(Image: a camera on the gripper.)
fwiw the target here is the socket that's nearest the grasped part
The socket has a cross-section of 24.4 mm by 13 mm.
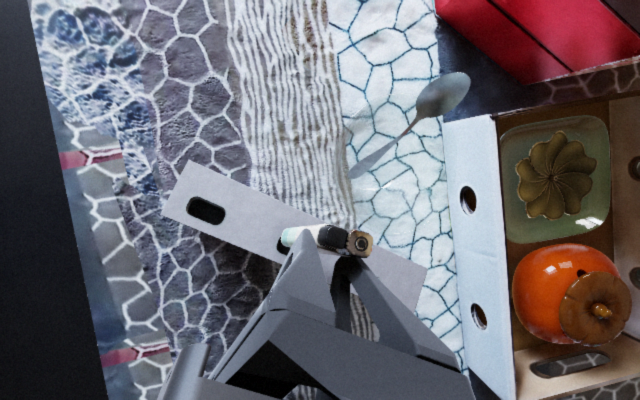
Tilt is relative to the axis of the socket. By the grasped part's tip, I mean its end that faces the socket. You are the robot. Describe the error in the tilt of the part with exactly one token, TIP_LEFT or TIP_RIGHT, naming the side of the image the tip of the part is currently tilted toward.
TIP_LEFT

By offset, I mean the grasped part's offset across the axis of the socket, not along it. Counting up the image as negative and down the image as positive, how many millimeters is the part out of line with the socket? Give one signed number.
-5.6 mm

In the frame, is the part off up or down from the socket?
up

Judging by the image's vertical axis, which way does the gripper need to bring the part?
Down

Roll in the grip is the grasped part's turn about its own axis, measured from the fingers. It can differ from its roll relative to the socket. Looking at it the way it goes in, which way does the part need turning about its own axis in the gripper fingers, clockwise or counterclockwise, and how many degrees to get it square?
7° clockwise

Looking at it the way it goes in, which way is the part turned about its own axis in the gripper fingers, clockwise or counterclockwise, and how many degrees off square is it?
7° counterclockwise

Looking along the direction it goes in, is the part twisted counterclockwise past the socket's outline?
Yes.

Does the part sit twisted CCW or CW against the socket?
It sits twisted 7° CCW.

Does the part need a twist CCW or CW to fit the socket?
It needs a 7° twist CW.
